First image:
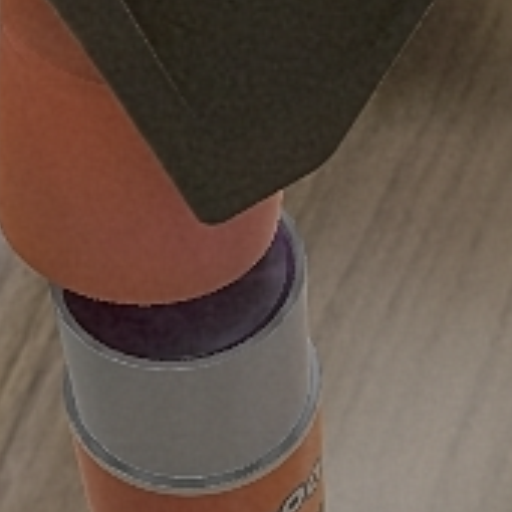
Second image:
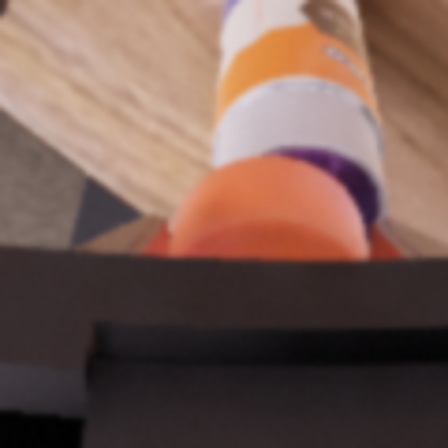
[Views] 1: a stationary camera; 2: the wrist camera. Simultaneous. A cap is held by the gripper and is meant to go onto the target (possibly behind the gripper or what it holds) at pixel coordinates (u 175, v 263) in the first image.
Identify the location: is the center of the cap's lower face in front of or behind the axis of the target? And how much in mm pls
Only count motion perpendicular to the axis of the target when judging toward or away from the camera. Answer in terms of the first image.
Behind, 4 mm

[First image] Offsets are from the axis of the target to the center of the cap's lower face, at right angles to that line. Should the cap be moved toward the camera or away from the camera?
toward the camera

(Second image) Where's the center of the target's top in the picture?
x=302, y=214

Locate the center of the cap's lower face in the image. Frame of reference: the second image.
x=267, y=242

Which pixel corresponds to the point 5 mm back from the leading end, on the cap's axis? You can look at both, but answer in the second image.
x=267, y=256

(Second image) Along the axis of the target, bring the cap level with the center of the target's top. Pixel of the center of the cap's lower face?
x=267, y=223

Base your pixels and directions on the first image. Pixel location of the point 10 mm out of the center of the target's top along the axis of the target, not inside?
x=166, y=194

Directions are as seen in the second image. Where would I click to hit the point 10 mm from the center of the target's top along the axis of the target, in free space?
x=304, y=251

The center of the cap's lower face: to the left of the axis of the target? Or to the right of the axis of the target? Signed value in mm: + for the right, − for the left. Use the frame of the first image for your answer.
-3

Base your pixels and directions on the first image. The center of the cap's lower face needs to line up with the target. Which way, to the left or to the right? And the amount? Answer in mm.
Right, 3 mm

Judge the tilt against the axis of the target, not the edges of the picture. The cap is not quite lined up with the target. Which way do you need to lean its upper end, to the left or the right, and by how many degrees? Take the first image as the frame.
To the left, 9°

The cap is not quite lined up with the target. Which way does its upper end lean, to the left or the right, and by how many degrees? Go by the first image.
To the right, 9°

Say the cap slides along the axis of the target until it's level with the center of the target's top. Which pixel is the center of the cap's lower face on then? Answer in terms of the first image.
x=141, y=233

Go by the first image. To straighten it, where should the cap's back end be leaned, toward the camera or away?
It should be leaned toward the camera.

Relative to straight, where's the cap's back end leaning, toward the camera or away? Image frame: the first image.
It's leaning away from the camera.

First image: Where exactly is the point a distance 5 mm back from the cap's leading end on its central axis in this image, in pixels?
x=138, y=160

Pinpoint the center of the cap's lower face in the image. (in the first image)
x=135, y=199
